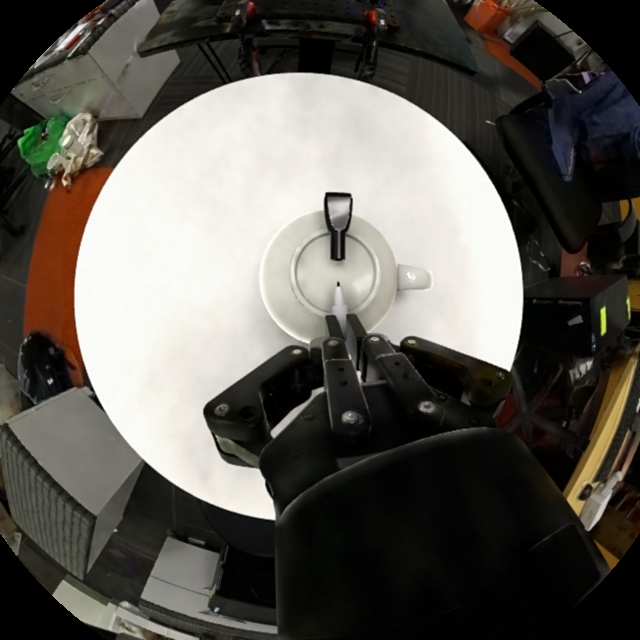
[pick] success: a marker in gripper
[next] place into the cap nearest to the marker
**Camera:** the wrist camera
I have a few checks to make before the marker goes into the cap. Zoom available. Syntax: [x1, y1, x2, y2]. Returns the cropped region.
[310, 240, 410, 340]
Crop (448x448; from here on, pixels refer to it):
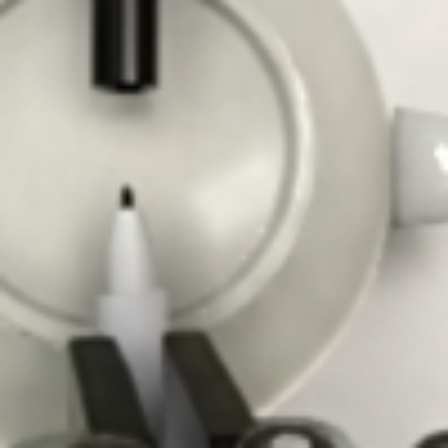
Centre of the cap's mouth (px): [124, 89]
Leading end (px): [125, 181]
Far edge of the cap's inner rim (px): [124, 92]
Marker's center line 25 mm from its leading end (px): [134, 353]
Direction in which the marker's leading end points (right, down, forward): [-0.06, -0.99, -0.14]
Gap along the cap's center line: 14 mm
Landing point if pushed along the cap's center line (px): [126, 86]
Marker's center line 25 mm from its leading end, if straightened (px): [123, 355]
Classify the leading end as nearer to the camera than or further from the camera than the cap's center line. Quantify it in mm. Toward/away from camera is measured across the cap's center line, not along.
Can't tell exactly from this view: probably between 10 mm nearer and 10 mm further. A closer look or another angle would help.
